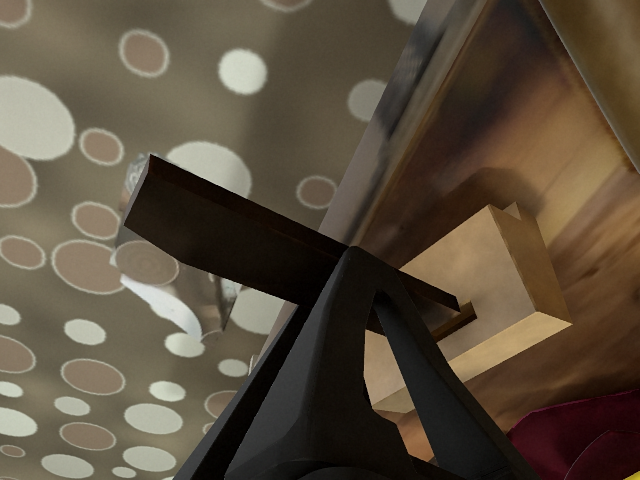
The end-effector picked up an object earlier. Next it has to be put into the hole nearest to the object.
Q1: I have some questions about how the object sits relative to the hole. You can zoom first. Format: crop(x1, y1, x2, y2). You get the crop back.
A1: crop(170, 110, 540, 480)
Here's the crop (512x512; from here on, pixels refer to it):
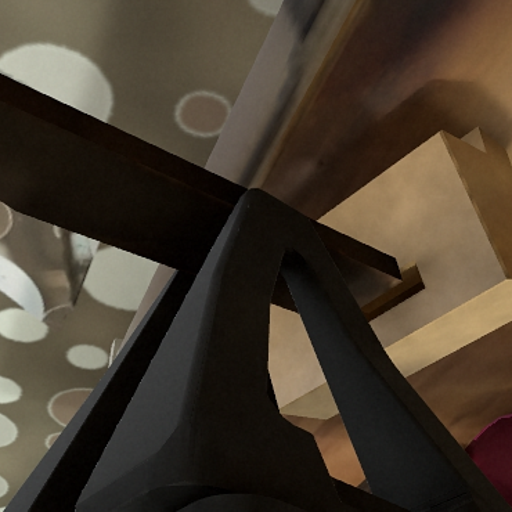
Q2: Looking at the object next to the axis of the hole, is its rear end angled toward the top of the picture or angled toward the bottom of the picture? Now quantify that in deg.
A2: Up, 5°
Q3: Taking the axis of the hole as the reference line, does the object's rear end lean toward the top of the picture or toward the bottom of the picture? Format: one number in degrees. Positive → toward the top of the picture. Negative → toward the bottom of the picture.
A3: 5
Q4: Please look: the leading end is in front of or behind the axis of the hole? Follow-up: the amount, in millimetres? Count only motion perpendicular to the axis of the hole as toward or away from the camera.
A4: Behind, 2.1 mm
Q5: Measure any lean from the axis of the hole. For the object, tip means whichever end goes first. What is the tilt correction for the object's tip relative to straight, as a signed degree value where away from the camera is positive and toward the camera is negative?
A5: +6°
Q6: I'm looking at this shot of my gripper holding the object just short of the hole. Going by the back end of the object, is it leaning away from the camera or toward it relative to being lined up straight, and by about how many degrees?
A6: Away from the camera, 6°
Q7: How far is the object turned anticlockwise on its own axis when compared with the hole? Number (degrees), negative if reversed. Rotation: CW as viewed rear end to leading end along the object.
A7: 1
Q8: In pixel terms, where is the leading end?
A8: [364, 293]
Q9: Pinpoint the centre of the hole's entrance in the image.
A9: [381, 297]
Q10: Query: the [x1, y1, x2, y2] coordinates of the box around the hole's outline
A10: [340, 259, 425, 334]
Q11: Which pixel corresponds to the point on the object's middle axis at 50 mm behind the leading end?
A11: [185, 218]
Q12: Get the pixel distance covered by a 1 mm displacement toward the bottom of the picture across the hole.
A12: 4.5
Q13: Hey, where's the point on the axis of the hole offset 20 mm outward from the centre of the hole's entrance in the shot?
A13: [321, 280]
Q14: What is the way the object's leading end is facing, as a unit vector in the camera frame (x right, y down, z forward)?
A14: [0.78, 0.35, 0.52]
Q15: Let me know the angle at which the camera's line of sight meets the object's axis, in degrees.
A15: 46°
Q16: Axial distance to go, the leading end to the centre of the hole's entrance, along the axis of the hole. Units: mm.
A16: 3.3 mm
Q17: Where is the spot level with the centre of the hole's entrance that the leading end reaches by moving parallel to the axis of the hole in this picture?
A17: [373, 295]
